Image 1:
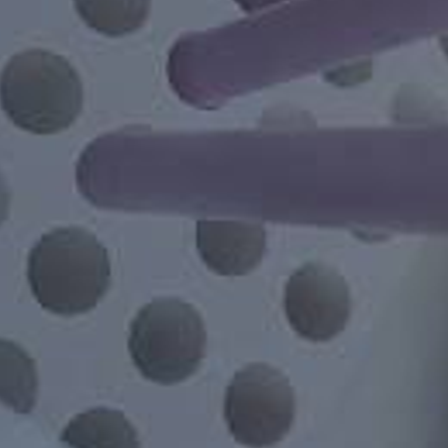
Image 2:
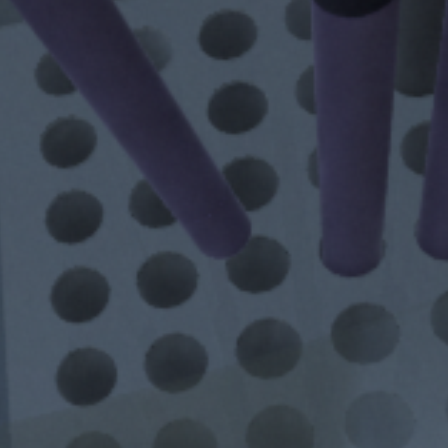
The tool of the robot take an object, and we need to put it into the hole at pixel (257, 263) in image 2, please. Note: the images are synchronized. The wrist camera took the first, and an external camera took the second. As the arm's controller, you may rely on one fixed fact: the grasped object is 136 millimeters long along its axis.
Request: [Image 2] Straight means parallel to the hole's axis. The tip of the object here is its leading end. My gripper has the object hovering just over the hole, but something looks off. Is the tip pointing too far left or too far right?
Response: Too far right.
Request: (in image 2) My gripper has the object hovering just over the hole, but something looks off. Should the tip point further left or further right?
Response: Further left.
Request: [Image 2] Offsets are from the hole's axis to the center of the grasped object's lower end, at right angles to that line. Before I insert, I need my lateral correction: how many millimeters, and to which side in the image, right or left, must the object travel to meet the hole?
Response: 3.7 mm, right
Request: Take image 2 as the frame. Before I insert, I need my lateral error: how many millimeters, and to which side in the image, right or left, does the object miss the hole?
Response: 3.7 mm, left
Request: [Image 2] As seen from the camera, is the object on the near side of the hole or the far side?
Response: far
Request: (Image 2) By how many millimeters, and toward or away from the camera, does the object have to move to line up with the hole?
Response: 3.8 mm toward the camera.
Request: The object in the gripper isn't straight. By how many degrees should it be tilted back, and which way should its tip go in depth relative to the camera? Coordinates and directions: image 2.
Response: 2°, tip away from the camera
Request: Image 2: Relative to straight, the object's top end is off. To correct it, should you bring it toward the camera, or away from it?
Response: toward
